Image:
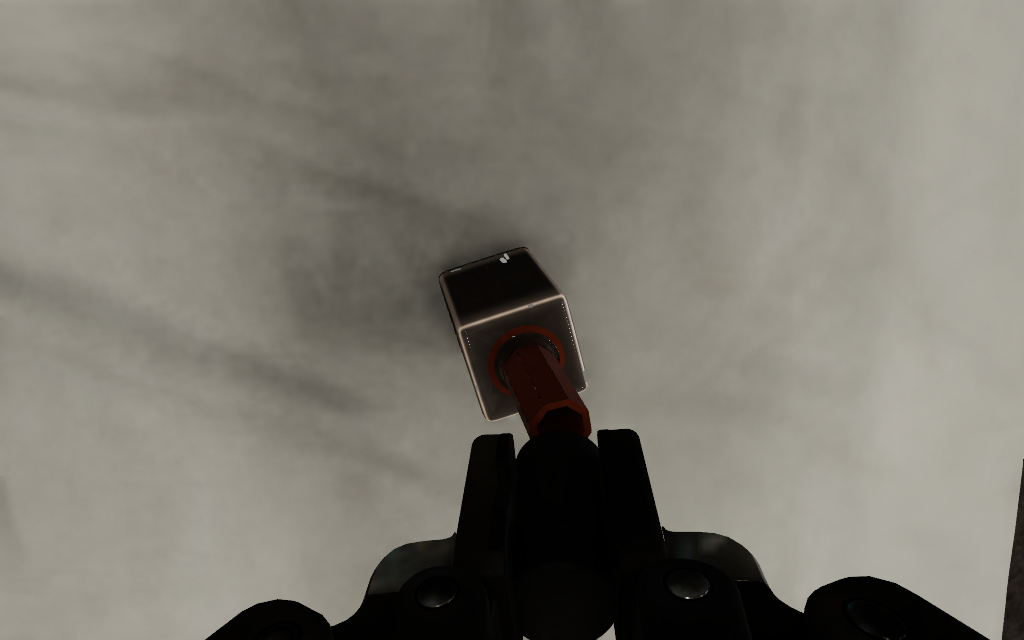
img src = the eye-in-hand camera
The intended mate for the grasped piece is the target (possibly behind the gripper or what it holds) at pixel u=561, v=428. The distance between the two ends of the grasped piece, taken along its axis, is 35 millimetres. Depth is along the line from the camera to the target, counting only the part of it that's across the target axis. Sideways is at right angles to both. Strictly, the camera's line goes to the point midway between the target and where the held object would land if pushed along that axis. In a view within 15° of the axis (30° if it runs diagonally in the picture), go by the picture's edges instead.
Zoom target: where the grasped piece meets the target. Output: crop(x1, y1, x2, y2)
crop(410, 330, 720, 640)
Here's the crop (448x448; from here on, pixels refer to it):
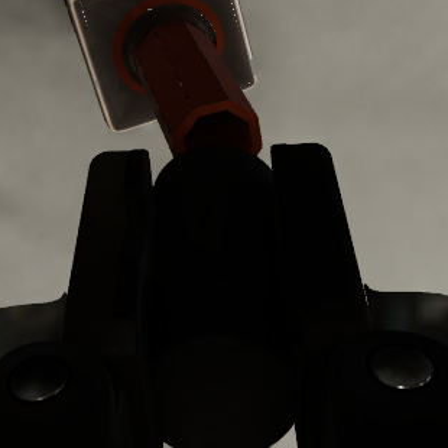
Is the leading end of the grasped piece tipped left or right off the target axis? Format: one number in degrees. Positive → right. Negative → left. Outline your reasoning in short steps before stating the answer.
Leading end at (216, 198)
30 mm back along its center line: (218, 366)
If it were straight, that would be at (287, 347)
The difference has a component of 69.9 px left
At about 9.53 px/mm, that's 69.9 / 9.53 = 7.3 mm
Its tail end leans asin(7.3 / 30) = 14° that way, so its leading end points right
=> 14
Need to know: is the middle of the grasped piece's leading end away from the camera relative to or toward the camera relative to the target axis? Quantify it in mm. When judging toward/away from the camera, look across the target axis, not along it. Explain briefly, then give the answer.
Leading end at (216, 198), target at (218, 142)
Gap along the axis ≈ 6.6 mm
Pushed straight on, it lands at (204, 173)
Its miss has a component of 21.6 px away from the camera
Scale that way ≈ 6.36 px/mm
Offset = 21.6 / 6.36 = 3.4 mm
=> away, 3.4 mm
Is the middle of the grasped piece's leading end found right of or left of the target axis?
left
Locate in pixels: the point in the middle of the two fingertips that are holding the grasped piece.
(213, 214)
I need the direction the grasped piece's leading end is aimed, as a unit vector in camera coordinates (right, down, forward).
[0.05, -0.41, 0.91]
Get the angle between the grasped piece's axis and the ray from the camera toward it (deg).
35 degrees
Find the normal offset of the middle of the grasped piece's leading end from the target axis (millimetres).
4.9 mm
